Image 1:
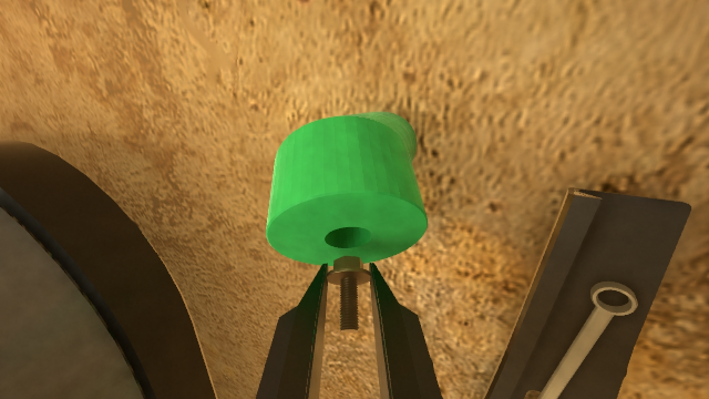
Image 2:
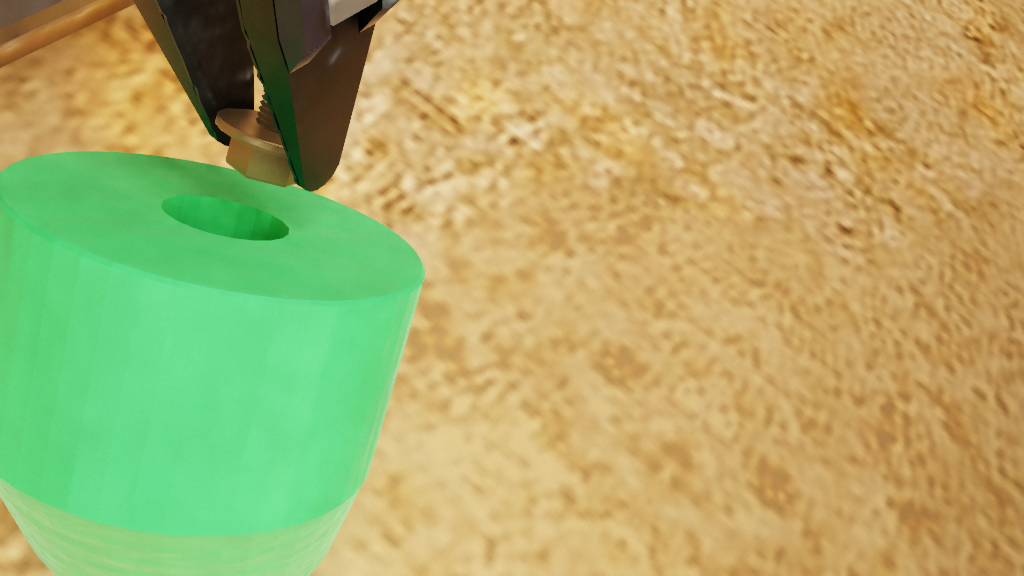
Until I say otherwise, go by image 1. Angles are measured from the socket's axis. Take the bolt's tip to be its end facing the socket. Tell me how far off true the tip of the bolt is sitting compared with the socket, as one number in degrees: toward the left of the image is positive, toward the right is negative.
-3°
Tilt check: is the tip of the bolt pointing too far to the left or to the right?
right
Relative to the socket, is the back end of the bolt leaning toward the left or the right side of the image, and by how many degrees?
Toward the left side, 3 degrees
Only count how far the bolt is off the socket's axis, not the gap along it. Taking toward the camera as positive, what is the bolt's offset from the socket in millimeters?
-6.1 mm
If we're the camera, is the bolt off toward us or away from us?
away from us
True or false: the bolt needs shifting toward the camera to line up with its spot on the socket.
True
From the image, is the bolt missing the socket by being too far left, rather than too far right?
Yes
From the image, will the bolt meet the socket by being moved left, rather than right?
No
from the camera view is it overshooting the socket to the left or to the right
to the left
